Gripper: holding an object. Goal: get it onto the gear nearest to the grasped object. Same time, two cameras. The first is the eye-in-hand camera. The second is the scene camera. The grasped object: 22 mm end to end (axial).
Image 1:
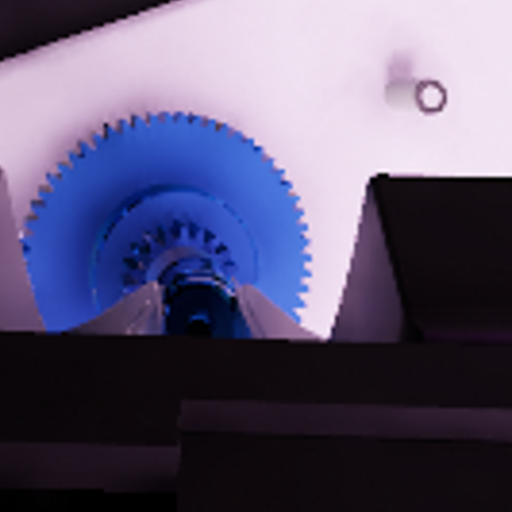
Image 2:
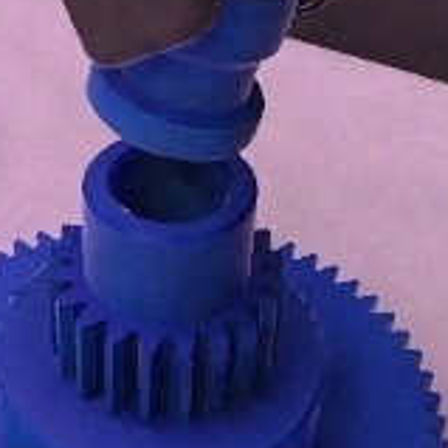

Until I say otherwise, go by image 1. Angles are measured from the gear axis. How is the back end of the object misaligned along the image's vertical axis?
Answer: Tilted up
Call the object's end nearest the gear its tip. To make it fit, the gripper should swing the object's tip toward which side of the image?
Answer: Left
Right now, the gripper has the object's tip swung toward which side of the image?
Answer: Right
